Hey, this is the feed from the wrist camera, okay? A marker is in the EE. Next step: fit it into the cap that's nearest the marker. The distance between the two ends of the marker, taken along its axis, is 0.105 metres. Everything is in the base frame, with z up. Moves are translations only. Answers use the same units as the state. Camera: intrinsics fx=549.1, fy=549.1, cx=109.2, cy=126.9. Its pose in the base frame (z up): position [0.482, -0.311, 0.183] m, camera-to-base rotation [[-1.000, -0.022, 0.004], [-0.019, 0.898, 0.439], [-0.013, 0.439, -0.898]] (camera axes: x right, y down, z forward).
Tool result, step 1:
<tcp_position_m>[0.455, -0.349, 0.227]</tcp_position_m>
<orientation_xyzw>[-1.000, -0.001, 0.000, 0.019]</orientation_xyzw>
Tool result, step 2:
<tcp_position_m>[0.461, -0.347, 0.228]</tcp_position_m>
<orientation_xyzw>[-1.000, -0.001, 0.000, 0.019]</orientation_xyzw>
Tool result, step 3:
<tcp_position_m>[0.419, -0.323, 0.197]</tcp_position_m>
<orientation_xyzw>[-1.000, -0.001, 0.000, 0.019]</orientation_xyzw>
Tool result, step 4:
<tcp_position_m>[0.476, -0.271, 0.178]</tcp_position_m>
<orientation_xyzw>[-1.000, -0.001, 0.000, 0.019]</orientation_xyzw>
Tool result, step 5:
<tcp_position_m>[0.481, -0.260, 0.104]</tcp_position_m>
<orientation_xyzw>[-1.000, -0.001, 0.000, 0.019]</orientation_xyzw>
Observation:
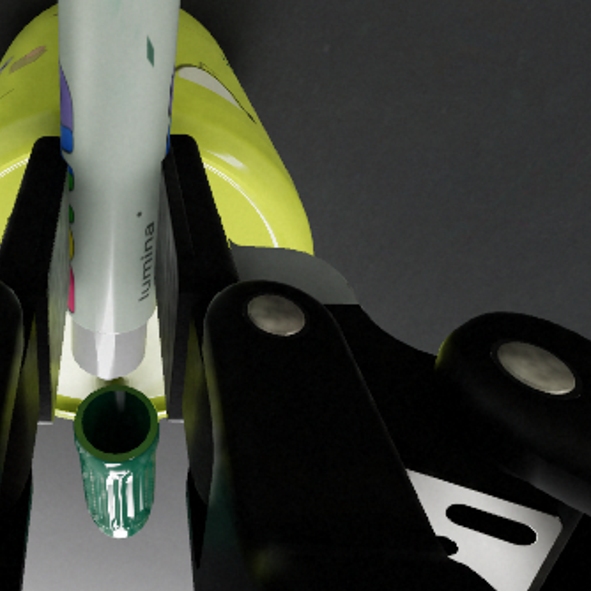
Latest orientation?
[-1.000, -0.001, 0.000, 0.019]

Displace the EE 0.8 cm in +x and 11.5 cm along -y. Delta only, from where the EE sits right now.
[0.008, -0.115, 0.000]

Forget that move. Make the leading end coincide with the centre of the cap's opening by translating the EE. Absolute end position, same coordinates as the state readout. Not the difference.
[0.479, -0.239, 0.098]

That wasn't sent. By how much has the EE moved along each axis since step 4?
[0.005, 0.011, -0.074]
